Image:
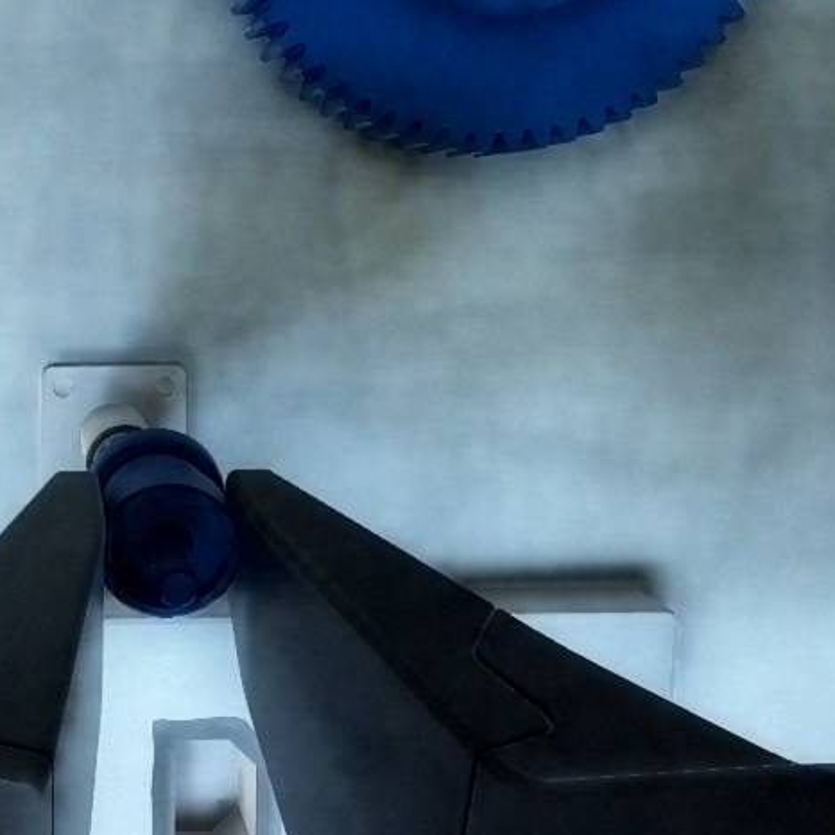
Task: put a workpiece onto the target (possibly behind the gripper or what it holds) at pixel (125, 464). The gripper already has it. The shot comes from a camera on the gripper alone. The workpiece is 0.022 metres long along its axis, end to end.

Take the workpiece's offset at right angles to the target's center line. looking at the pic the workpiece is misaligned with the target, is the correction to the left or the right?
to the left
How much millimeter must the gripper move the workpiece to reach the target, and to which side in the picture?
2.8 mm to the left
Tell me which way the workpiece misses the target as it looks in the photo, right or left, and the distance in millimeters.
Right, 2.8 millimeters
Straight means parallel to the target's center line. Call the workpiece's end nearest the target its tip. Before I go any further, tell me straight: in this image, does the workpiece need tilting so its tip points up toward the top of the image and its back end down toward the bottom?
No
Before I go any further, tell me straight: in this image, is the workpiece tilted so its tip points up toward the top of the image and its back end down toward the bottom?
Yes
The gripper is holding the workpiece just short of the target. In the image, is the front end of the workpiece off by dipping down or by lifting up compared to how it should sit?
up
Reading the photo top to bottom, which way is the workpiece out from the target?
Toward the bottom
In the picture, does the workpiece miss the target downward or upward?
It misses downward in the picture.
